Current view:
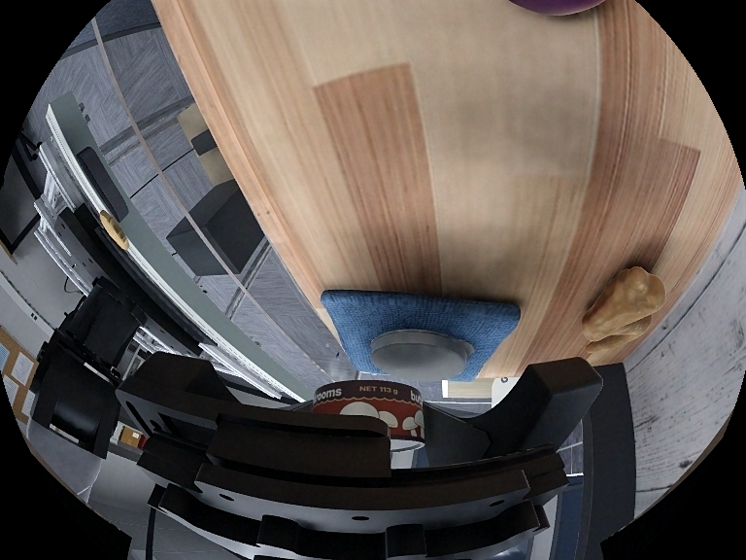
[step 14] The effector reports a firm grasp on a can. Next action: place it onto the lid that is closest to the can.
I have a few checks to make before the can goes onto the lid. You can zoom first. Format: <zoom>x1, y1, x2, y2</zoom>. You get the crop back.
<zoom>260, 230, 530, 500</zoom>
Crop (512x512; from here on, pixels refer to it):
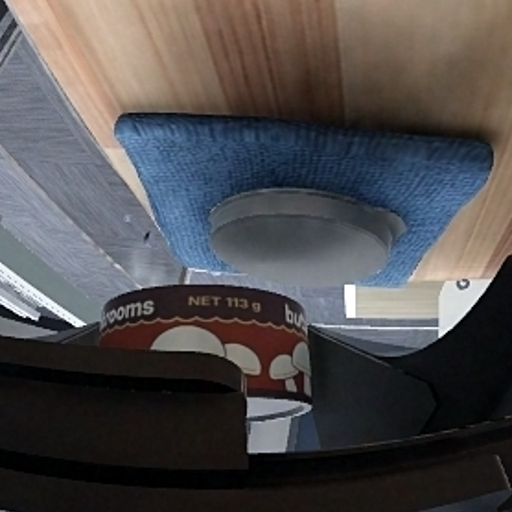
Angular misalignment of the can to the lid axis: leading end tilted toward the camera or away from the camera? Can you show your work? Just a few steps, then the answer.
If it were straight, the can would be seen about 76° from end-on
It's seen about 72° from end-on
Its rear end leans 76 - 72 = 4° toward the camera, so its leading end points away from the camera
Final answer: Away
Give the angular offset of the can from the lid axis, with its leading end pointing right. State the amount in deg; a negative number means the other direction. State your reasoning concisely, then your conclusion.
Leading end at [203, 321]
10 mm back along its center line: [203, 350]
If it were straight, that would be at [197, 350]
The difference has a component of 5.9 px right
At about 3.19 px/mm, that's 5.9 / 3.19 = 1.8 mm
Its rear end leans asin(1.8 / 10) = 10° that way, so its leading end points left
Final answer: -10
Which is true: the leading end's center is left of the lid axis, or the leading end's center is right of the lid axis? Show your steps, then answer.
Leading end at [203, 321], lid at [298, 257]
Gap along the axis ≈ 27.8 mm
Pushed straight on, it lands at [219, 245]
Its miss has a component of 80.0 px left
Scale that way ≈ 2.92 px/mm
Offset = 80.0 / 2.92 = 27.4 mm
Final answer: Left
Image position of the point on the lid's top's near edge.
[312, 216]
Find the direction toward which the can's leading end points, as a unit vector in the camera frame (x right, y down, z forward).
[0.00, -0.72, 0.70]
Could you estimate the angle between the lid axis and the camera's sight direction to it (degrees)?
67°
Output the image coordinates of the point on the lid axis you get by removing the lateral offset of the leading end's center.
[288, 335]
